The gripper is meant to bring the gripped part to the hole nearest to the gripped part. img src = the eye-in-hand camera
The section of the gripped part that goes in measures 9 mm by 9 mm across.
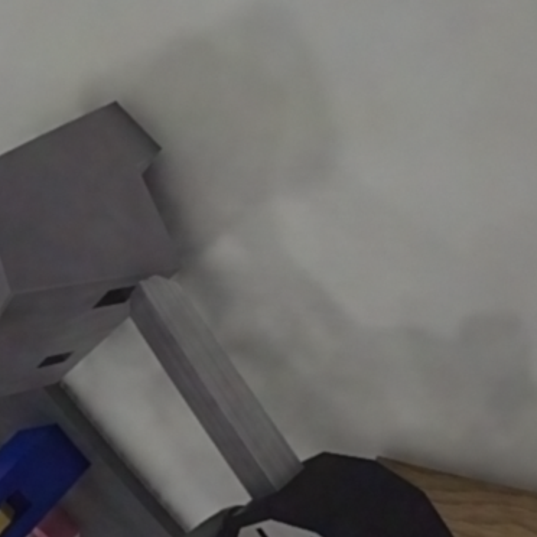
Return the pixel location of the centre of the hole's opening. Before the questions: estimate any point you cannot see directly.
[117, 296]
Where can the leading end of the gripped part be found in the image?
[143, 284]
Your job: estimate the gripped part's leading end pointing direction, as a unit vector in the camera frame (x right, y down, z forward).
[-0.55, -0.79, 0.28]
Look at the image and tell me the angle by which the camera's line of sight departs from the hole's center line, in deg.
73 degrees
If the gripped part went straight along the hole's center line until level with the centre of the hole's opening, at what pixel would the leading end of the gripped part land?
[138, 272]
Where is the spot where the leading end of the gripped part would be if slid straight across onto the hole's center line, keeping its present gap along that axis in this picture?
[122, 307]
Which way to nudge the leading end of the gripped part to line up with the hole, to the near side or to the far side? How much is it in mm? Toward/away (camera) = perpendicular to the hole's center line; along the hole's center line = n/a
far side, 10.5 mm
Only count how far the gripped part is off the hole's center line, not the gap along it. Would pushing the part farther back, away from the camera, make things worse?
No
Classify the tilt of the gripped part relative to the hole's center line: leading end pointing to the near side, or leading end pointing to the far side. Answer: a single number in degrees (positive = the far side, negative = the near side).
-2
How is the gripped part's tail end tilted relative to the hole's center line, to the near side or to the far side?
far side
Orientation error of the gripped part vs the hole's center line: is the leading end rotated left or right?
left
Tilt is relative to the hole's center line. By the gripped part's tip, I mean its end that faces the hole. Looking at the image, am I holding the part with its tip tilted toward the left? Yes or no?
Yes
